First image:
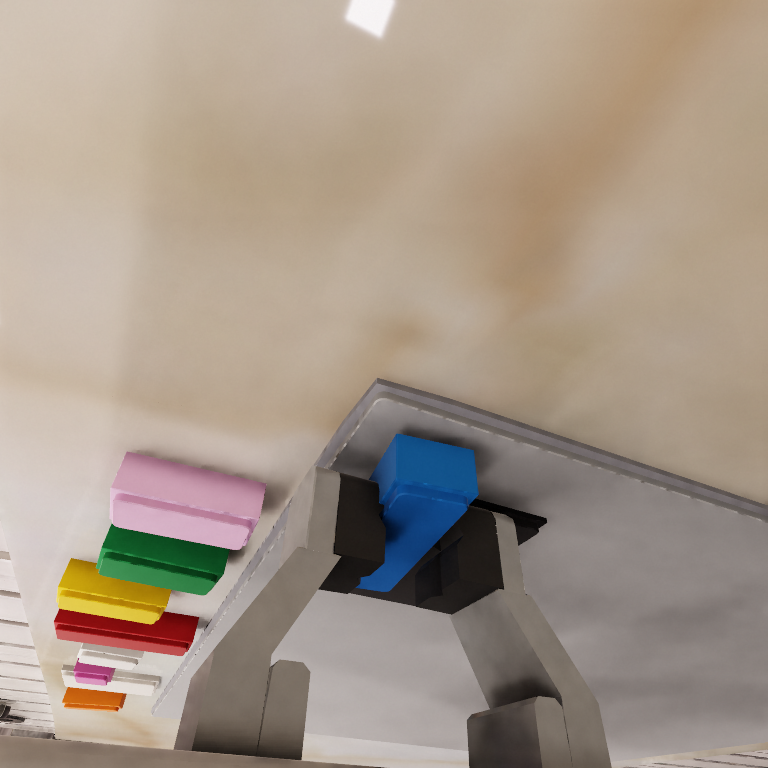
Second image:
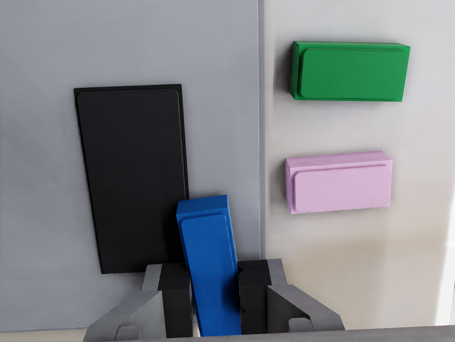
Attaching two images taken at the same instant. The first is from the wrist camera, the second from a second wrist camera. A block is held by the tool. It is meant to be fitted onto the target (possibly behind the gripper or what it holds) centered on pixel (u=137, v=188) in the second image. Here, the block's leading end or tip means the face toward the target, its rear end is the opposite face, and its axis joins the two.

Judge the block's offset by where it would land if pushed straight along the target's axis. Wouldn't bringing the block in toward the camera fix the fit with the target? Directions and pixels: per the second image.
Yes
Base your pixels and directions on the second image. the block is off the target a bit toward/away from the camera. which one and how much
away, 22.7 mm
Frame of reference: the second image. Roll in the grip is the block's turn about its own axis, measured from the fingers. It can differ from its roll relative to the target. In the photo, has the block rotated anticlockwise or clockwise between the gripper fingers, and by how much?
It has rotated 6° anticlockwise between the fingers.
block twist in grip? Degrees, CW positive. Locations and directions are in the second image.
-6°
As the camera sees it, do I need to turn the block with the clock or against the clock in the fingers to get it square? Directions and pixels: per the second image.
with
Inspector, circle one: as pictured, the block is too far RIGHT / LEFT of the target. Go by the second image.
Right
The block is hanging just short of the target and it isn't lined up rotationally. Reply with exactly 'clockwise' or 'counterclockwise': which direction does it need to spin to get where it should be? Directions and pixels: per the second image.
clockwise
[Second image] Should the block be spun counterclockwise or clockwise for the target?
Clockwise
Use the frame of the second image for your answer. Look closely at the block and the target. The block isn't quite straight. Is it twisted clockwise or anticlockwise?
anticlockwise
